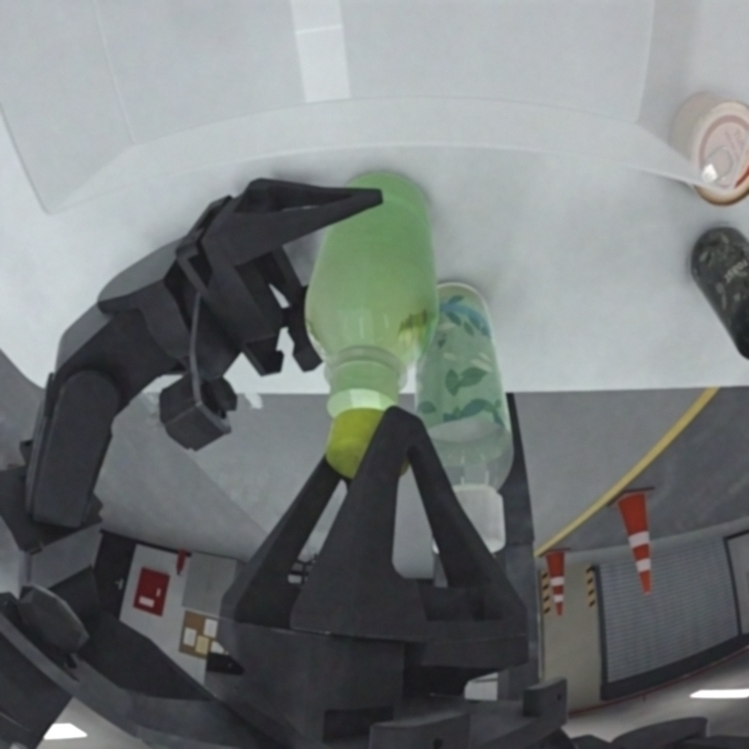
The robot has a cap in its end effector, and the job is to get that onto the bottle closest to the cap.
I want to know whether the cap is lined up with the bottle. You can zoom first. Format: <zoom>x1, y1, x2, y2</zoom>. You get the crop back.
<zoom>290, 340, 450, 500</zoom>
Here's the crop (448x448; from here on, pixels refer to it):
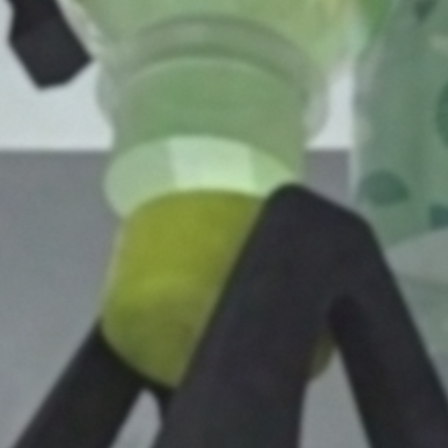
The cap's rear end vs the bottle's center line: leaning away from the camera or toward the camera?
Toward
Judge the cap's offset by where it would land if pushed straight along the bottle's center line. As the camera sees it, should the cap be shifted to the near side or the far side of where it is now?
the near side
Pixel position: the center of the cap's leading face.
(231, 258)
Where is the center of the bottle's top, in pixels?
(202, 195)
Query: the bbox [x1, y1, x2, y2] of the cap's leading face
[118, 188, 345, 317]
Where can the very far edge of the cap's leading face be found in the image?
(224, 314)
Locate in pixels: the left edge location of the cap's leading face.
(118, 240)
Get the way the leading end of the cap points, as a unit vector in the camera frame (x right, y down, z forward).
[0.14, -0.74, 0.66]
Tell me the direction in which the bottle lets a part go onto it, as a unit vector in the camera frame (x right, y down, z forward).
[0.06, -0.78, 0.63]
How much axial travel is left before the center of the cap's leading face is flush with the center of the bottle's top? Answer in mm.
5.8 mm
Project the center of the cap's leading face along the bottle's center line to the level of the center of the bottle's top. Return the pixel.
(234, 221)
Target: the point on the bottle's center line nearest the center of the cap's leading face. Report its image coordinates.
(199, 233)
